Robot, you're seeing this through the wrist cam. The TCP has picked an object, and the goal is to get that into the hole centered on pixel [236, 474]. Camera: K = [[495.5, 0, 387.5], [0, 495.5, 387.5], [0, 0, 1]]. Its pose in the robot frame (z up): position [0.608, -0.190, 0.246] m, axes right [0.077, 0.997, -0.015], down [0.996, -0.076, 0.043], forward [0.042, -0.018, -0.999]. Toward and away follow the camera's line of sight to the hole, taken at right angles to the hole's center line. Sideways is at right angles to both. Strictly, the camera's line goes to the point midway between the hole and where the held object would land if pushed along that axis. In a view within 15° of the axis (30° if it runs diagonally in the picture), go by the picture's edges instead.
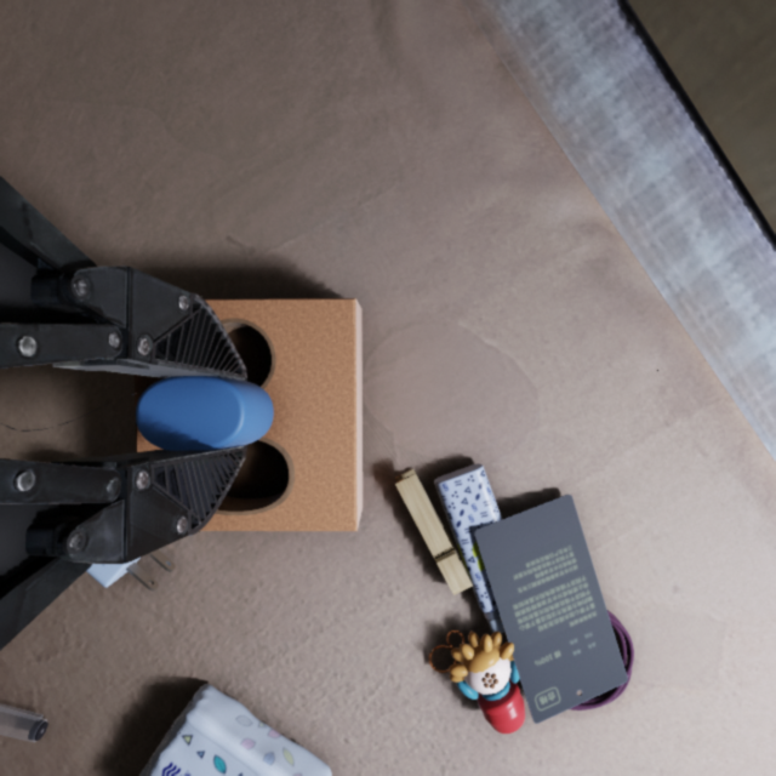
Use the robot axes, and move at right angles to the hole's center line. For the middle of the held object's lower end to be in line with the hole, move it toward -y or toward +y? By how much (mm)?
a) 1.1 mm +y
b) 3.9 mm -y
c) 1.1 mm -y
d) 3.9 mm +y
a
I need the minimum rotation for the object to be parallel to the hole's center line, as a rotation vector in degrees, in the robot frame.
[-1, 5, 0]
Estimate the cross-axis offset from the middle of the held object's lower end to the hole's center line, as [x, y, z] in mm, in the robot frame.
[27.0, 1.1, 0.0]
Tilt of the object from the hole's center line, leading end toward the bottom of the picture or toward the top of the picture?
down
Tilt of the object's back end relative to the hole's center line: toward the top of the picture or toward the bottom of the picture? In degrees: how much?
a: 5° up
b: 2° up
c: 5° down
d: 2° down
a
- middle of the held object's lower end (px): x=224, y=413
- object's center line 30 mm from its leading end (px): x=193, y=413
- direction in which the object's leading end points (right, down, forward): [0.04, 0.05, 1.00]
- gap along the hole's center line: 4.8 mm
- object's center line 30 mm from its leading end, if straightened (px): x=194, y=421
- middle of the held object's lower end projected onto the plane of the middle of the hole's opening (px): x=228, y=412
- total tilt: 5°
